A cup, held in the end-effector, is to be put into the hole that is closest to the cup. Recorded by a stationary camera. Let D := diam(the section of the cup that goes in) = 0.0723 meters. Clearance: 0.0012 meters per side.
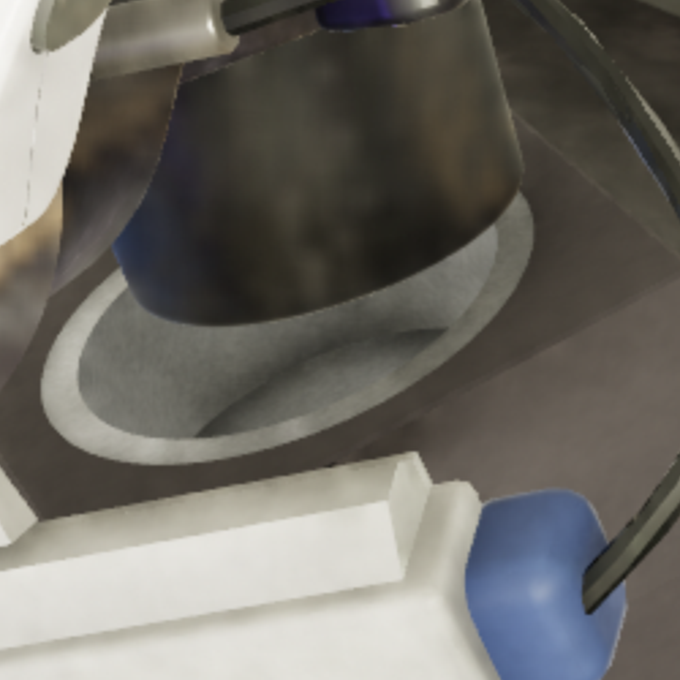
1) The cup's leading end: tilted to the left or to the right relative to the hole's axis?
left
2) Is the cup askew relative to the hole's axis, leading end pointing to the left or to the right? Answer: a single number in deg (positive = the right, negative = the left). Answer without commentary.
-4
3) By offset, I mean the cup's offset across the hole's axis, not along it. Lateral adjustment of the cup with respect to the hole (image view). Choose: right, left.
Left
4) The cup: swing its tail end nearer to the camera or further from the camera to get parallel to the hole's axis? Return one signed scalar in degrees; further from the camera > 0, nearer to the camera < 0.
-8
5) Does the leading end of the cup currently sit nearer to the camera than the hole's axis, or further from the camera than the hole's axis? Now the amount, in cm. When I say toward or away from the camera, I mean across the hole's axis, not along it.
further, 0.51 cm
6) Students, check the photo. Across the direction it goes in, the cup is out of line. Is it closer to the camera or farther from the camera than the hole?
Farther
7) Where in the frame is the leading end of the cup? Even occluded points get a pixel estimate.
(332, 238)
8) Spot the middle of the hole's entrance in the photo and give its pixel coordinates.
(286, 303)
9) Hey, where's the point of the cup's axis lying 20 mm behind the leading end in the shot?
(294, 131)
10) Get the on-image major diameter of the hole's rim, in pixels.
447 px
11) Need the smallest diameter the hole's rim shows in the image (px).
209 px
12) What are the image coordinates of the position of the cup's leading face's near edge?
(363, 303)
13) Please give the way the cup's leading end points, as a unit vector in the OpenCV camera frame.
[0.28, 0.88, 0.37]
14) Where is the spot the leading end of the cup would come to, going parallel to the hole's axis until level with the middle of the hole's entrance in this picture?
(342, 263)
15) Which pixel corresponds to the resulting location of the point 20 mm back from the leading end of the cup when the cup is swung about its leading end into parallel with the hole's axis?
(290, 139)
